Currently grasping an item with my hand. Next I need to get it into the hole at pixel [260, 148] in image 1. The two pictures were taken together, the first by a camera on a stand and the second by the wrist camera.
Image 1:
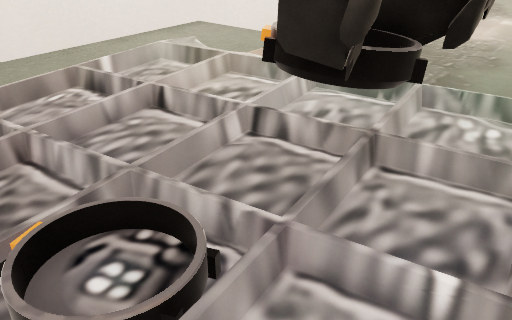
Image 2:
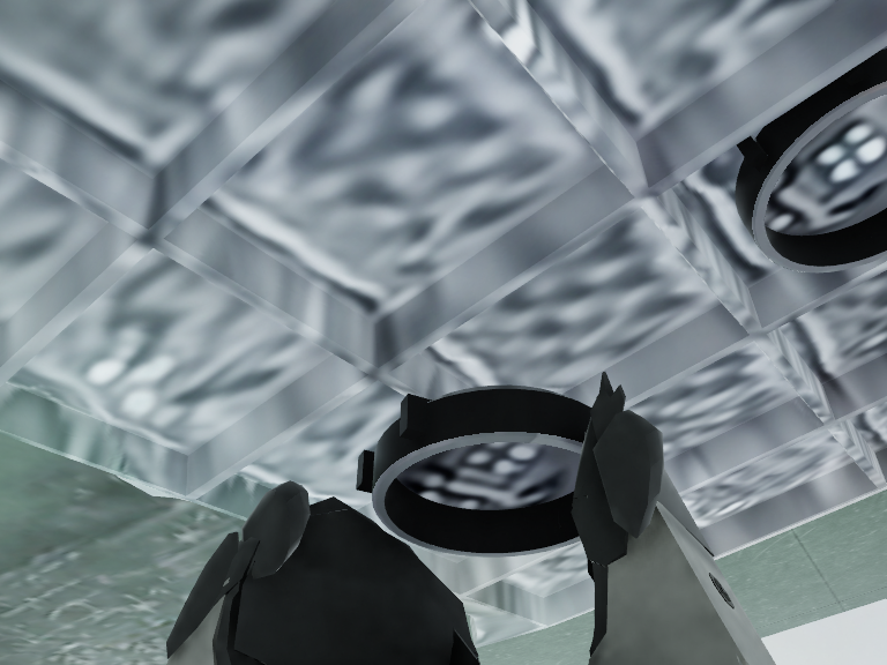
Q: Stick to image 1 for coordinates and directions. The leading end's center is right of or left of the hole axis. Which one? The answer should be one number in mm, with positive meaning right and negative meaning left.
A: 25.5
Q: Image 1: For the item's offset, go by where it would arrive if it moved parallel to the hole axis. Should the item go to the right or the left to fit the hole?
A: It should go to the left.
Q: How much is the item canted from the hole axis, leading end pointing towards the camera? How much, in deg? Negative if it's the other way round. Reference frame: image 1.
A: 4
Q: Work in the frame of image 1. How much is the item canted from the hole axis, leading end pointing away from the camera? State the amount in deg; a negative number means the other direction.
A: -4
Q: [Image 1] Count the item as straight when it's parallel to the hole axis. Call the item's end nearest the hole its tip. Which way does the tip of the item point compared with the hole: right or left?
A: Left
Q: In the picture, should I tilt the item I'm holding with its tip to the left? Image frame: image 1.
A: No
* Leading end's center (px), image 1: (338, 70)
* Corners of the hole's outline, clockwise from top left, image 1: (136, 166), (246, 105), (367, 132), (282, 217)
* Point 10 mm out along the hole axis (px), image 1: (260, 122)
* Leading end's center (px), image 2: (496, 448)
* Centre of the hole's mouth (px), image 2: (572, 353)
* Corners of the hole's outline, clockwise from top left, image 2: (386, 373), (642, 205), (750, 334), (524, 456)
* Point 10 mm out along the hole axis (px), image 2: (584, 387)
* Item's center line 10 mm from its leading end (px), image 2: (499, 494)
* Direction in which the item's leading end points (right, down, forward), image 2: [-0.01, -0.76, 0.65]
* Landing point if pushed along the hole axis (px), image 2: (472, 338)
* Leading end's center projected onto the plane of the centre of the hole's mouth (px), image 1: (332, 149)
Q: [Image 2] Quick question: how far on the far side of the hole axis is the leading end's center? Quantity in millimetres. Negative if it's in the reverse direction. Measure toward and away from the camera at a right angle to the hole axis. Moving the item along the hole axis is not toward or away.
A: -14.8
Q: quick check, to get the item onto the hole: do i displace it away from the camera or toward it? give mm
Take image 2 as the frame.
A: away from the camera, 14.8 mm
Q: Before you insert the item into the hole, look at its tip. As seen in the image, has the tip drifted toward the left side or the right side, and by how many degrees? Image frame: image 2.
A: The right side, 7 degrees
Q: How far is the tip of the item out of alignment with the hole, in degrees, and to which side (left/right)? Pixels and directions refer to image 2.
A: 7 degrees, right
